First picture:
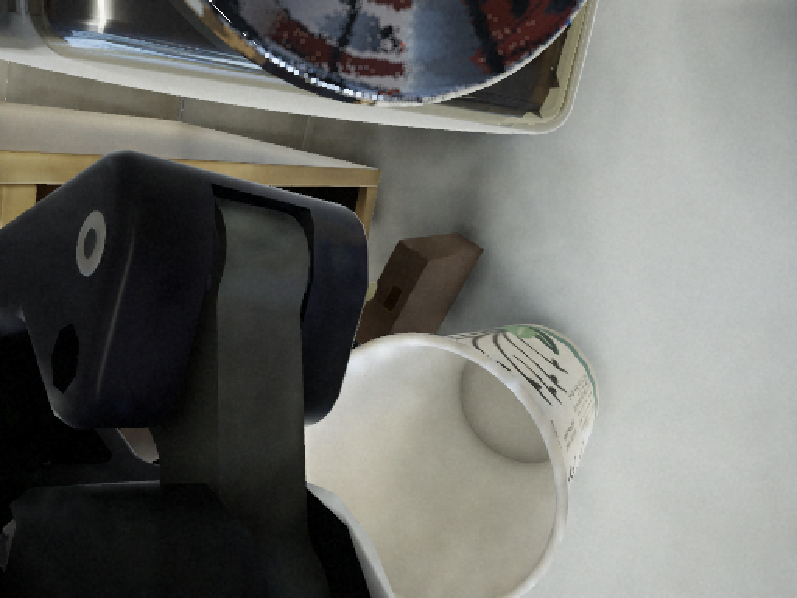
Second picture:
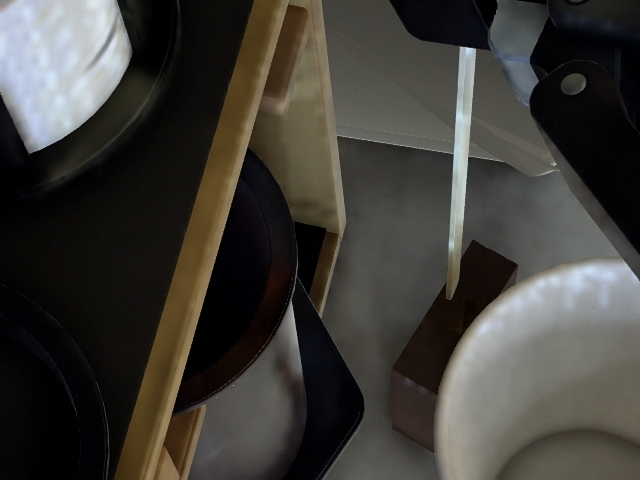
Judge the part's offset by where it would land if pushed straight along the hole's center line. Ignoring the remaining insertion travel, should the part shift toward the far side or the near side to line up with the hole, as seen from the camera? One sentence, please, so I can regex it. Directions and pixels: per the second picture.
It should shift toward the near side.

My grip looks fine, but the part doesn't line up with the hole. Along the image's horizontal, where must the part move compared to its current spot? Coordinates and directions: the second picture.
To the right of it.

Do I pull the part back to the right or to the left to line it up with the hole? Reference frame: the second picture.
right

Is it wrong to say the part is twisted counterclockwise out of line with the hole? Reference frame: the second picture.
No
